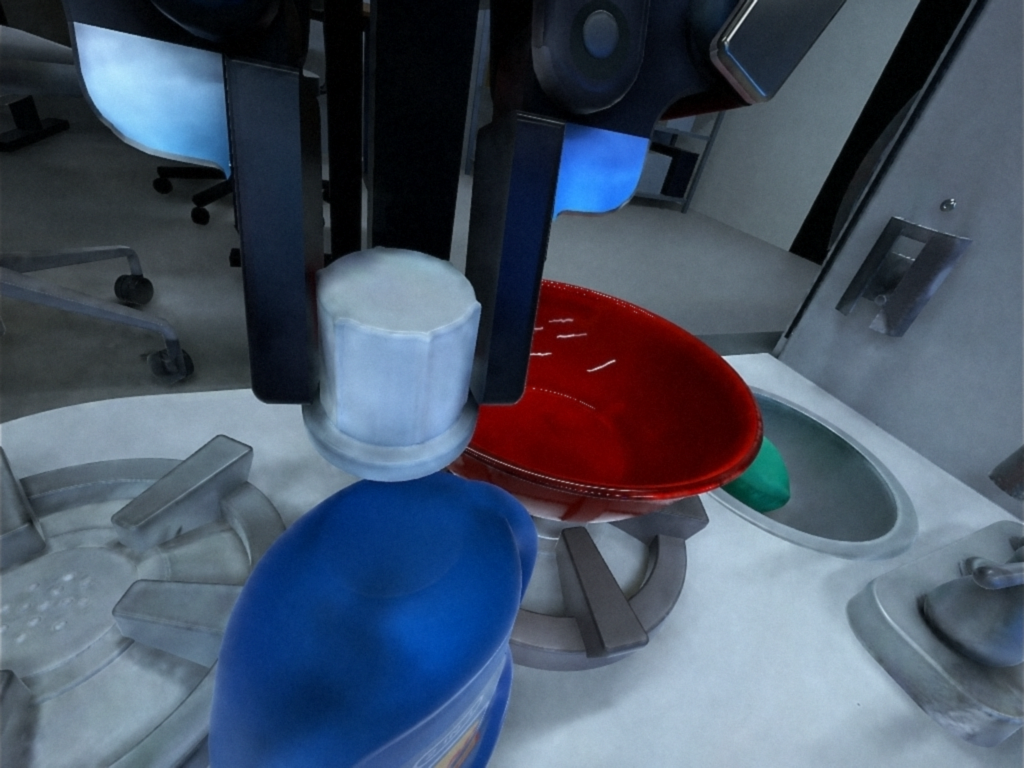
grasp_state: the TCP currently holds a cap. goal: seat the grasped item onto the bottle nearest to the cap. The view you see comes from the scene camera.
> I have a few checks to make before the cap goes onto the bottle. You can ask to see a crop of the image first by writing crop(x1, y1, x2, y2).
crop(40, 100, 620, 680)
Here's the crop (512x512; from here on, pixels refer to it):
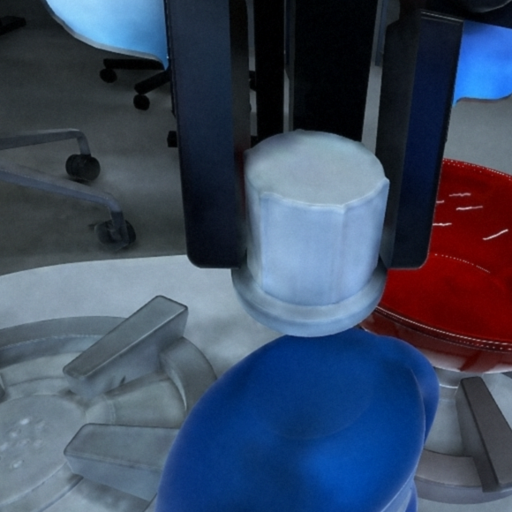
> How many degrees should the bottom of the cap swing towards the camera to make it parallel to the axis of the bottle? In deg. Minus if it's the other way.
10
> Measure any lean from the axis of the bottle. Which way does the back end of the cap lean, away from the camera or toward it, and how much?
Toward the camera, 10 degrees.
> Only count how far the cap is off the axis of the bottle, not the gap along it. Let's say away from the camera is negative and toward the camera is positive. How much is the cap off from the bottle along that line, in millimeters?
-8.6 mm
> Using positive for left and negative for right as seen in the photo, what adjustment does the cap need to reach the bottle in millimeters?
-1.6 mm
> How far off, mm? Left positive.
1.6 mm
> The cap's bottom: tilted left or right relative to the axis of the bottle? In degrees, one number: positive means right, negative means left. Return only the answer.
0
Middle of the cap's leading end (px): (312, 276)
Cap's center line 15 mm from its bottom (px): (315, 212)
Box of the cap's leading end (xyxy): [233, 227, 384, 338]
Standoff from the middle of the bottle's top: 1.78 cm
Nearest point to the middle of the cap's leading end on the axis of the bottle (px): (319, 309)
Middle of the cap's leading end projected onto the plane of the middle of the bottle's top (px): (308, 344)
